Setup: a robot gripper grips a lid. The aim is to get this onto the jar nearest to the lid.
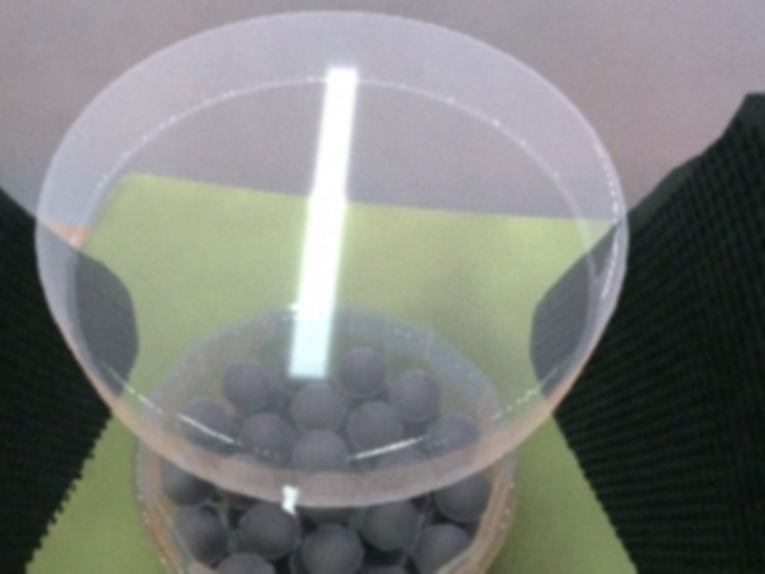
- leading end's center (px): [331, 244]
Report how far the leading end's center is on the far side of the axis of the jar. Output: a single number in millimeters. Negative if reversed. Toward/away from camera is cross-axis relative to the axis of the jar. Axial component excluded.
7.0
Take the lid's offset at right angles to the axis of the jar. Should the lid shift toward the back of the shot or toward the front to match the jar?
Toward the front
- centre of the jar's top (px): [325, 440]
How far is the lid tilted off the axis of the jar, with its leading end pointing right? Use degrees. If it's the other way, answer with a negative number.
1.4
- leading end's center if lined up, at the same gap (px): [329, 293]
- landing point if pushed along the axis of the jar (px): [327, 399]
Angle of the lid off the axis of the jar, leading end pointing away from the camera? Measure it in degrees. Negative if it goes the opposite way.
6.2
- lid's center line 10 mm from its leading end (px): [331, 184]
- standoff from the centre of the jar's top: 34.2 mm
